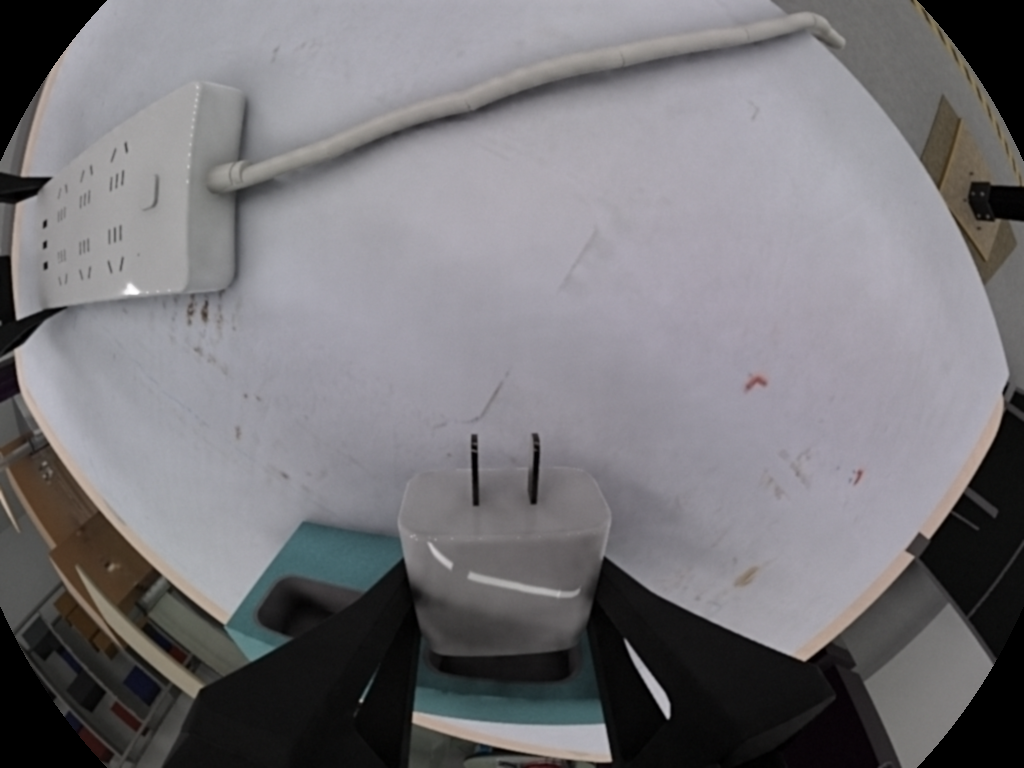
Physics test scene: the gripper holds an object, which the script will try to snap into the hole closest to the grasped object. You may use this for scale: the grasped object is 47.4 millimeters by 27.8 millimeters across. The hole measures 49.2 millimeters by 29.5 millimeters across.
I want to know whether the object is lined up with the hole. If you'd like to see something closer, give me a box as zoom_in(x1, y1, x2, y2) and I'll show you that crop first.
zoom_in(310, 300, 750, 740)
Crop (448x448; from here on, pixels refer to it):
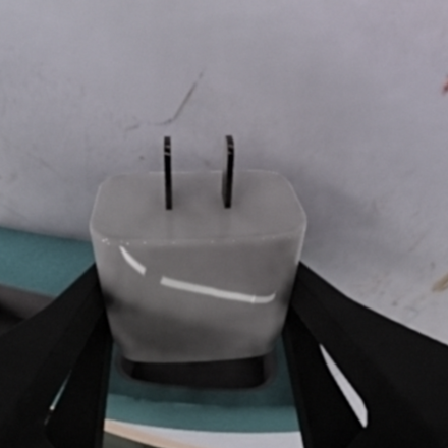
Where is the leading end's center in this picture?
(196, 327)
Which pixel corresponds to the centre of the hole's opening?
(197, 350)
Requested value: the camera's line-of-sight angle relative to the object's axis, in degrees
36°
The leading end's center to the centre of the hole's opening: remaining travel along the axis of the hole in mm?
18 mm
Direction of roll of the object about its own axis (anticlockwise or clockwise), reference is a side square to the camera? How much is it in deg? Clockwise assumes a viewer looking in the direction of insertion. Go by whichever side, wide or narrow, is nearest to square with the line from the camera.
anticlockwise, 4°
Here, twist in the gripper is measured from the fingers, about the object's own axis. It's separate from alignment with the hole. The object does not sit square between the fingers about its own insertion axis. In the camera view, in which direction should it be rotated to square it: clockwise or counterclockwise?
Clockwise
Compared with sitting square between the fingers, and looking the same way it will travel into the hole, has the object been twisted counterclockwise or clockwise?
counterclockwise
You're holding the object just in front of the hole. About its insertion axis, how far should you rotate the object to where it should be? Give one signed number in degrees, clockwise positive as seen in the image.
+9°
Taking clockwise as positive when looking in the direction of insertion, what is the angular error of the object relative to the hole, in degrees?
-9°
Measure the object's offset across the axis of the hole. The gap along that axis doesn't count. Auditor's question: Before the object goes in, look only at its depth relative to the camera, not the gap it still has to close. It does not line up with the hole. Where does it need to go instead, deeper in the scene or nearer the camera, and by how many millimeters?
Deeper in the scene, 3 mm
